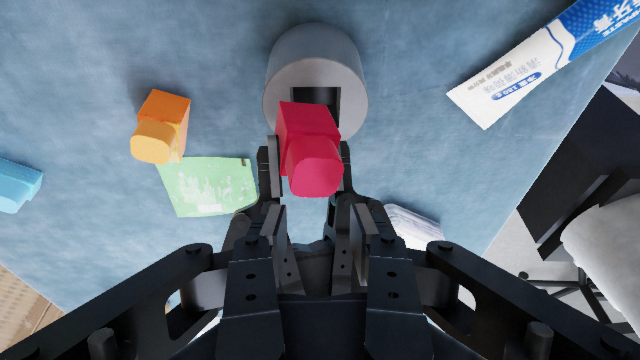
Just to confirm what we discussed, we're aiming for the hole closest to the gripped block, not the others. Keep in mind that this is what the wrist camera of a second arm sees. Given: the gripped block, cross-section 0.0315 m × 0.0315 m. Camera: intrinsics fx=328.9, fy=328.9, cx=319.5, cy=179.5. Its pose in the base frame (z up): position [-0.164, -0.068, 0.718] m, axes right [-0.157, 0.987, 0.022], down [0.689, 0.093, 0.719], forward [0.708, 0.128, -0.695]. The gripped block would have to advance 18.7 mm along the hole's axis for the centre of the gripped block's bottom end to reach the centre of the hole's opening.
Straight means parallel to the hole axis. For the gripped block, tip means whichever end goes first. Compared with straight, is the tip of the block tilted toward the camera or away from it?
The tip is tilted 6° away from the camera.

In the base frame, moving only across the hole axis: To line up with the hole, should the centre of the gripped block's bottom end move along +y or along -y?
+y

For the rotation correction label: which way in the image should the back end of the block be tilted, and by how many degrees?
Left, 11°

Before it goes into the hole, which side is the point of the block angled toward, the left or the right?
It's angled toward the left.

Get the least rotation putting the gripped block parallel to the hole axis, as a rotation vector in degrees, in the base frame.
[10, 7, 0]

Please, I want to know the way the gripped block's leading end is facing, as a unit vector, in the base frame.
[0.12, -0.17, -0.98]

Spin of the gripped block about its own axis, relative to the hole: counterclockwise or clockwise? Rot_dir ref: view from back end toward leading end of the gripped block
clockwise

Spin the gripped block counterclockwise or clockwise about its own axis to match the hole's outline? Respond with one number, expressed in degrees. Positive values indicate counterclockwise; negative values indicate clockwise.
13

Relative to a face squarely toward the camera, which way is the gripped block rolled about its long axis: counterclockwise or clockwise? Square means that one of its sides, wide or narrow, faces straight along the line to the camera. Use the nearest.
clockwise

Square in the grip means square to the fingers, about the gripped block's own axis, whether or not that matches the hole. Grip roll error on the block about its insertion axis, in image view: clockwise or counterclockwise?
clockwise

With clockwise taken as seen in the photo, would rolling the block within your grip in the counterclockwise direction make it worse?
No

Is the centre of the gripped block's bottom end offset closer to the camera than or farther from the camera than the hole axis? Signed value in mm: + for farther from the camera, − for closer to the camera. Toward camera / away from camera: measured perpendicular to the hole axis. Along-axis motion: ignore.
0

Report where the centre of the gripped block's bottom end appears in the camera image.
(299,124)

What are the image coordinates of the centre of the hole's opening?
(315,108)

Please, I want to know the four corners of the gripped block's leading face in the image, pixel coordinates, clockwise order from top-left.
(279,100), (327,105), (317,145), (272,142)

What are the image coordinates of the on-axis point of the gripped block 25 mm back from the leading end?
(306,145)

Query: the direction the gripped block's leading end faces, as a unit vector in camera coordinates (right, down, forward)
[-0.21, -0.63, 0.74]

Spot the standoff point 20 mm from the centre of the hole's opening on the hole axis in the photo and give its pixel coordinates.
(315,125)

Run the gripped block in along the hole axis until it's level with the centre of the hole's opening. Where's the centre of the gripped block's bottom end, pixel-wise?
(300,108)
